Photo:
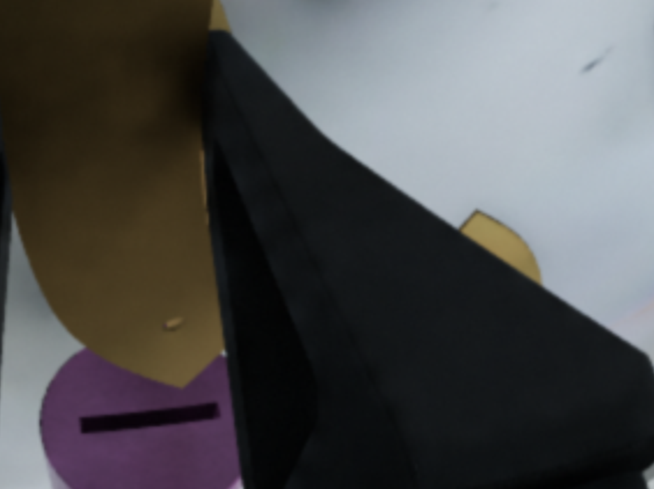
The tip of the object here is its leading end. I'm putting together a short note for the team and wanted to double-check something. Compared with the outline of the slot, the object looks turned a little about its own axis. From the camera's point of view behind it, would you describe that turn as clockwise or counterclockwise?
Counterclockwise
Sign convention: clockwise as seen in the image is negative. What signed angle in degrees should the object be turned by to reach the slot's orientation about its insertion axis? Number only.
-11
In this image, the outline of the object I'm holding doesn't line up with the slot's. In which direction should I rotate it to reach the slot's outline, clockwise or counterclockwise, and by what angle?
Clockwise, 11°.
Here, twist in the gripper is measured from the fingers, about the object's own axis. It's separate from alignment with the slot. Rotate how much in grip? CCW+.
-17°
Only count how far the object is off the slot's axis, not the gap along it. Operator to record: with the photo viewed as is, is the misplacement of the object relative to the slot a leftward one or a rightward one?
Rightward
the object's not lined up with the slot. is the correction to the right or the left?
to the left
